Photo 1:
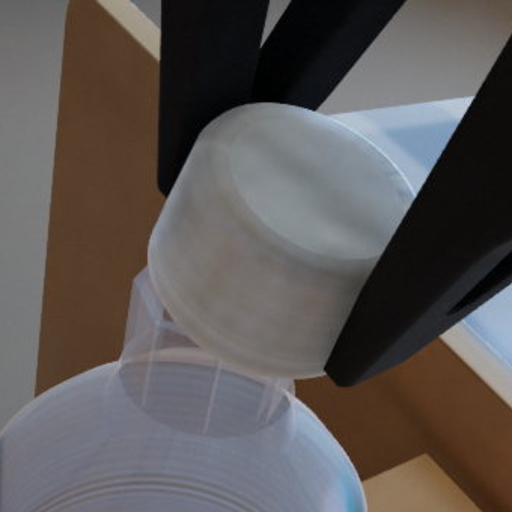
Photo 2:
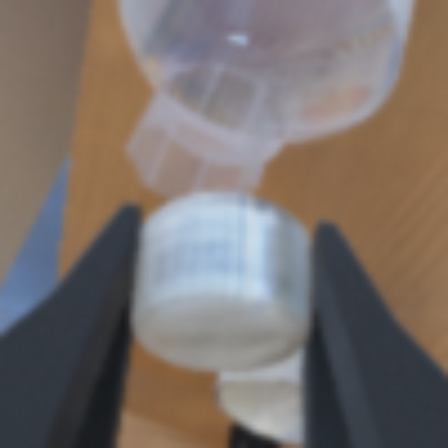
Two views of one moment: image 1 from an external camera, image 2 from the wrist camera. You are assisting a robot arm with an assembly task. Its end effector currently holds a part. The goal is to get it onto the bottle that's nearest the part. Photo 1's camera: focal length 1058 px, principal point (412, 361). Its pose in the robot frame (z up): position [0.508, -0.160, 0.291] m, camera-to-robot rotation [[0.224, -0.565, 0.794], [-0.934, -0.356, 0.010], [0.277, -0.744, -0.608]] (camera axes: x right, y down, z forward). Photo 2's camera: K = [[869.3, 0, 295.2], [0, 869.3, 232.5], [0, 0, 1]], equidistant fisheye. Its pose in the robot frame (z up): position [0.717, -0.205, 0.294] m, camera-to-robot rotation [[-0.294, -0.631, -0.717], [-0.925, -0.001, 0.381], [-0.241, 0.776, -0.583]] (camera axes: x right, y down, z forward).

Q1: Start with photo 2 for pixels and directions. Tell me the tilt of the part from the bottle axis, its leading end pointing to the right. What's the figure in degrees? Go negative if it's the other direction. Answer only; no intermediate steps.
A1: -14.6
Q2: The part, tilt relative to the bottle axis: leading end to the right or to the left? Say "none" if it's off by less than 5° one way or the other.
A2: Left
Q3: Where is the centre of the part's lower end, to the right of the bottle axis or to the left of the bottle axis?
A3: Right
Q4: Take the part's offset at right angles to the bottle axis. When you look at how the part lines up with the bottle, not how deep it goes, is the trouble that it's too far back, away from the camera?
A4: Yes
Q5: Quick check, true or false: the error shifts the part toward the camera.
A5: False
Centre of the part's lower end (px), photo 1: (258, 292)
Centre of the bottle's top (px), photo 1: (224, 293)
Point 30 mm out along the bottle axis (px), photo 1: (266, 96)
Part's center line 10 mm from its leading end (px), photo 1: (288, 240)
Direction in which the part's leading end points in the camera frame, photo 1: [-0.46, 0.57, 0.68]
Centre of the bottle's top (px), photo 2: (189, 169)
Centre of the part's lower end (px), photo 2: (224, 237)
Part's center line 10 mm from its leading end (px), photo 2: (222, 287)
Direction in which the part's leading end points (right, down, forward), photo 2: [-0.01, -0.82, 0.57]
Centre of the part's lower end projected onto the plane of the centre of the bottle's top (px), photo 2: (238, 200)
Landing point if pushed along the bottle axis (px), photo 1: (246, 343)
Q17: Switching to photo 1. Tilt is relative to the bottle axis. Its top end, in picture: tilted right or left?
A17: right
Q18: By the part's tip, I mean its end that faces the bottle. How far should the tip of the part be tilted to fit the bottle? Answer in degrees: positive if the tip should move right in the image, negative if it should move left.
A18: +11.5°
